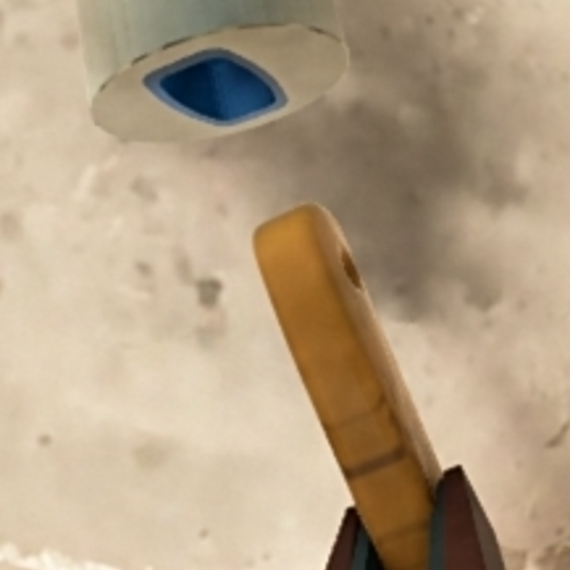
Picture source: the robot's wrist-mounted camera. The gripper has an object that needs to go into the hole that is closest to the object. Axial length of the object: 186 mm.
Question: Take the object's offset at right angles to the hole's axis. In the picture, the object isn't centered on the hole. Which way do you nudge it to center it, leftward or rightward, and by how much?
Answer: Leftward, 8.8 mm
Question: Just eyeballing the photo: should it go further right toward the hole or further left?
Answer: It should go further left.
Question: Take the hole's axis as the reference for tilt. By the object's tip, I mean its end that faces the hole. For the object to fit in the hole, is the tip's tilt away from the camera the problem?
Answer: Yes
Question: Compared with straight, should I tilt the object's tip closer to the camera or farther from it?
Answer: Closer to the camera.
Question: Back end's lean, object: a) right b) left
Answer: a
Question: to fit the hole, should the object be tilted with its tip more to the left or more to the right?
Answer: right
